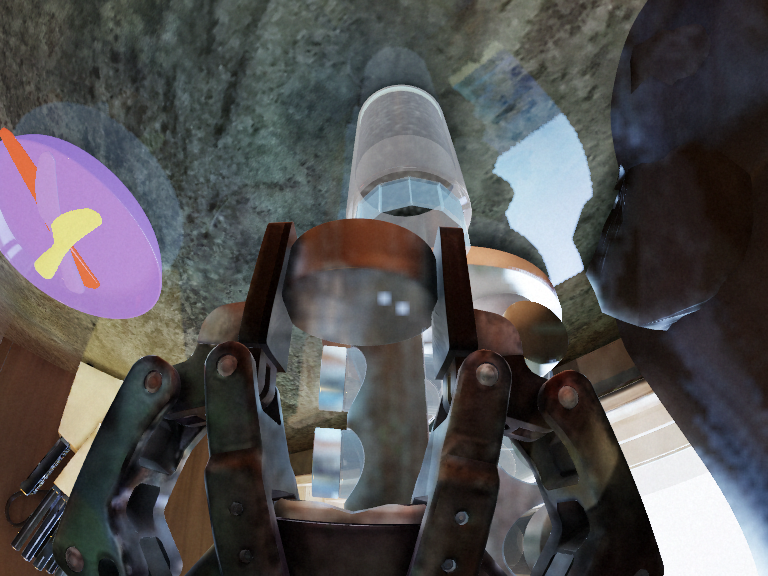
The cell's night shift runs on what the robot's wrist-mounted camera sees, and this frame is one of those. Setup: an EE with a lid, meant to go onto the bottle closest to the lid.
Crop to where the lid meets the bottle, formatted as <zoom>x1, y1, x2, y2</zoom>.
<zoom>160, 90, 510, 440</zoom>
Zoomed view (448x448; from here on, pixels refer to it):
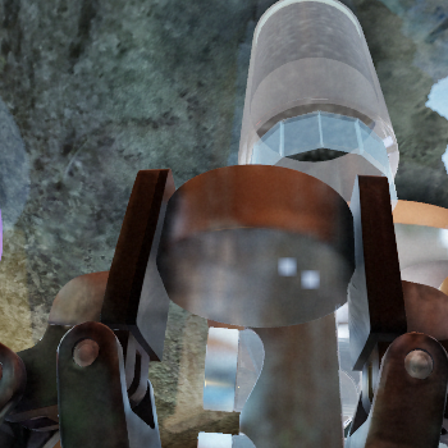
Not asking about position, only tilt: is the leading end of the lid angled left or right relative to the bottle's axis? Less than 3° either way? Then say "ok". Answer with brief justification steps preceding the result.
Leading end at [258, 227]
10 mm back along its center line: [256, 265]
If it were straight, that would be at [257, 262]
The difference has a component of 0.9 px left
At about 4.68 px/mm, that's 0.9 / 4.68 = 0.2 mm
Its rear end leans asin(0.2 / 10) = 1° that way, so its leading end points right
Final answer: ok
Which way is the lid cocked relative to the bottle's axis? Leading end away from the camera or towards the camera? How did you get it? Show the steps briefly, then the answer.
Leading end at [258, 227]
10 mm back along its center line: [256, 265]
If it were straight, that would be at [257, 262]
The difference has a component of 3.1 px away from the camera
At about 2.88 px/mm, that's 3.1 / 2.88 = 1.1 mm
Its rear end leans asin(1.1 / 10) = 6° that way, so its leading end points towards the camera
Final answer: Towards
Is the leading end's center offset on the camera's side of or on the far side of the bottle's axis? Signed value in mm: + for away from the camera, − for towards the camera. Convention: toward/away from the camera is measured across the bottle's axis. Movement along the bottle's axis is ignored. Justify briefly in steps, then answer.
Leading end at [258, 227], bottle at [321, 203]
Gap along the axis ≈ 9.0 mm
Pushed straight on, it lands at [260, 199]
Its miss has a component of 4.7 px towards the camera
Scale that way ≈ 2.96 px/mm
Offset = 4.7 / 2.96 = 1.6 mm
Final answer: -1.6
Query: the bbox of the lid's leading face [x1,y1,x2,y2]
[164, 162, 353, 274]
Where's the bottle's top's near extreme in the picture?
[325, 143]
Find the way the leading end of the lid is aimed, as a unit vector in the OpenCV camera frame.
[0.02, -0.84, 0.54]
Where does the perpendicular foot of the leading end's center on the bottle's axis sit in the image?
[323, 231]
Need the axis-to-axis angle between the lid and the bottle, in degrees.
6
